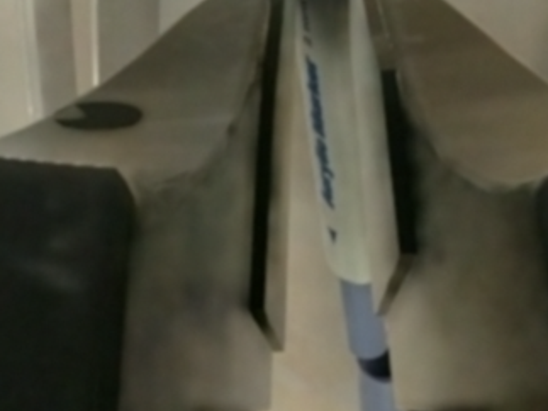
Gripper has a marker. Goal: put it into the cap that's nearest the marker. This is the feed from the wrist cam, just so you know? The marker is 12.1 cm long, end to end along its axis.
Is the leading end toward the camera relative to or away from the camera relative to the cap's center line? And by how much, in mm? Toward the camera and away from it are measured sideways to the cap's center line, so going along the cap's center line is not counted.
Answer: away, 2 mm
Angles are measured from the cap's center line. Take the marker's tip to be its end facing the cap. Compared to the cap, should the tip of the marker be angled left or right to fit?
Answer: Left.
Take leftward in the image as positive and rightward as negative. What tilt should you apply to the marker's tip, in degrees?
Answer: 3°
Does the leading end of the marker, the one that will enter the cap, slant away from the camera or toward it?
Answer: away
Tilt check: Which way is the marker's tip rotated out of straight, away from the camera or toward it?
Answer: The tip is rotated 5° away from the camera.
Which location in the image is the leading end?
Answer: (368,344)
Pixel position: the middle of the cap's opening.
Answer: (384,363)
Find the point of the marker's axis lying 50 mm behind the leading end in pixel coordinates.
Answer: (349,186)
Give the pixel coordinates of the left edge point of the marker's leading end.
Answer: (348,345)
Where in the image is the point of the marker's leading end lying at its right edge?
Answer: (388,343)
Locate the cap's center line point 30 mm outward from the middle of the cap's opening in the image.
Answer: (382,269)
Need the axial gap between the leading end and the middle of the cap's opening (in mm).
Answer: 4 mm
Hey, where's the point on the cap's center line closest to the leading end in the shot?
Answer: (384,350)
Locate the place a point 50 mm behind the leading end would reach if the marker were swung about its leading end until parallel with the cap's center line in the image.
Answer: (362,172)
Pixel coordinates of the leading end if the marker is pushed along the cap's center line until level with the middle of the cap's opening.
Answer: (368,356)
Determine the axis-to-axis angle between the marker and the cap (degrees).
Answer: 6°
